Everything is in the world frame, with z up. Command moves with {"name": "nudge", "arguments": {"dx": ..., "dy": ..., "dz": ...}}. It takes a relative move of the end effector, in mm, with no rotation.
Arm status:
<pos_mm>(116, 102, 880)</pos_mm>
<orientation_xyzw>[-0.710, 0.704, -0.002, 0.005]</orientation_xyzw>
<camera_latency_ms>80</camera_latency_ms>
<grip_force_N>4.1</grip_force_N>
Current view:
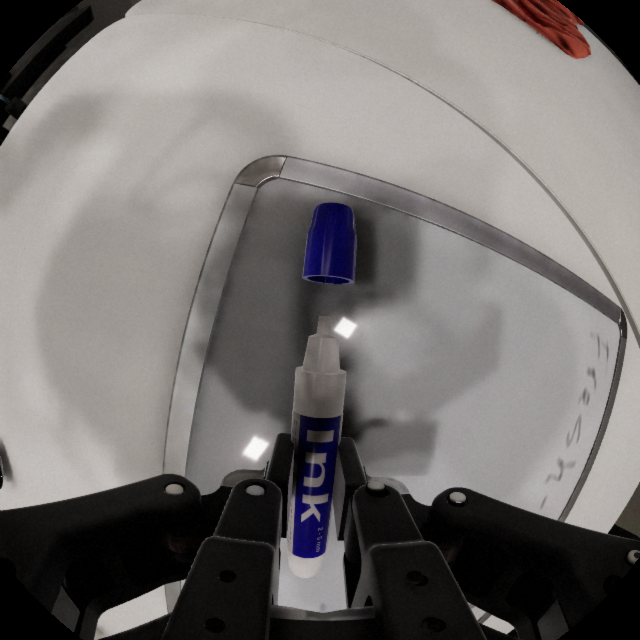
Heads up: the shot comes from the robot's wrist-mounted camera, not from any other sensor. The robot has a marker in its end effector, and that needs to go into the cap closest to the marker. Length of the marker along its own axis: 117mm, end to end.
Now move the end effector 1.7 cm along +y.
{"name": "nudge", "arguments": {"dx": 0, "dy": 17, "dz": 0}}
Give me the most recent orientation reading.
[-0.710, 0.704, -0.002, 0.005]
